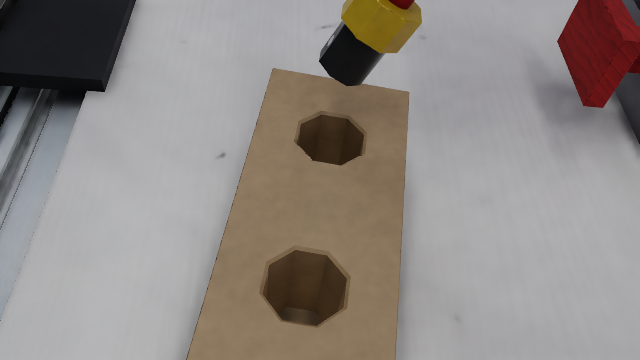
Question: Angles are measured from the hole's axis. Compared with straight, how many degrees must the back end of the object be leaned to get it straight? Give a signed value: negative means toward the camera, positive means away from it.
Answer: -8°
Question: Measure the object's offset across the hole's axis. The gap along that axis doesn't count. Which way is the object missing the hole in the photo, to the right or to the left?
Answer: It's missing it to the left.
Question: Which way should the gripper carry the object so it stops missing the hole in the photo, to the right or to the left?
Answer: It should carry it to the right.
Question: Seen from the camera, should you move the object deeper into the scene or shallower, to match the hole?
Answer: Shallower
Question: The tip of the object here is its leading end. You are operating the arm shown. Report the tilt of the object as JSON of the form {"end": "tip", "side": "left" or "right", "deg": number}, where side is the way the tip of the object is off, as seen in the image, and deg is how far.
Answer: {"end": "tip", "side": "left", "deg": 24}
